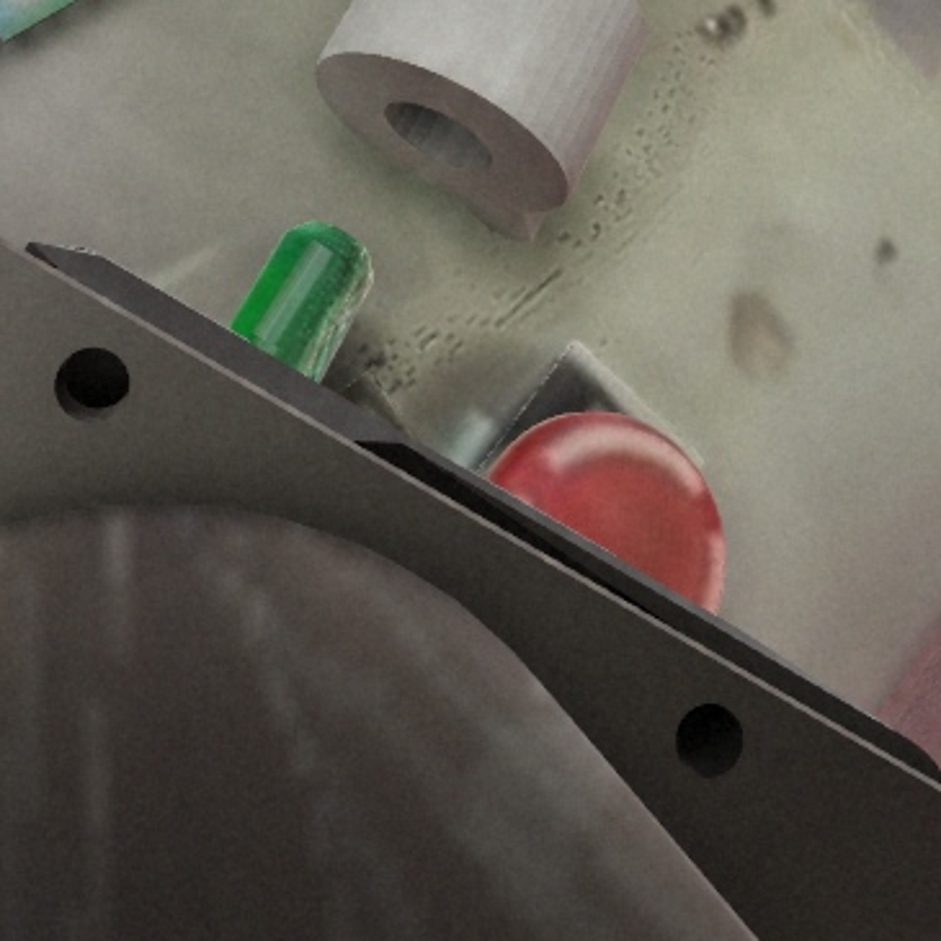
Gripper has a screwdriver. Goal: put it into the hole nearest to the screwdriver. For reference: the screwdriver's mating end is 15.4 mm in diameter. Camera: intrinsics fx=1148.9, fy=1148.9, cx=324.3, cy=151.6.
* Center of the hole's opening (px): (437, 136)
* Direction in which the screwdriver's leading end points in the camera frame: [0.48, -0.83, 0.30]
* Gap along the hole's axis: 2.04 cm
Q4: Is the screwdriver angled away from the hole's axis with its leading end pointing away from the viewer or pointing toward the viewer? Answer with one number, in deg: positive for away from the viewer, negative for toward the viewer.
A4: -0.2
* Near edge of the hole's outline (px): (449, 117)
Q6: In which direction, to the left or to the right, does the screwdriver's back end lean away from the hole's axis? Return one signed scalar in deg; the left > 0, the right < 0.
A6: 0.0
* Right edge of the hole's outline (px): (491, 166)
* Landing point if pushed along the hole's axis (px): (403, 123)
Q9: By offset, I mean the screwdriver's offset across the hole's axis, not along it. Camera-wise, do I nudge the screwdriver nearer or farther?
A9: nearer
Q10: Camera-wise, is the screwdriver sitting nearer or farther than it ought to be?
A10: farther
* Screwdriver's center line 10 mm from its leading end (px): (309, 292)
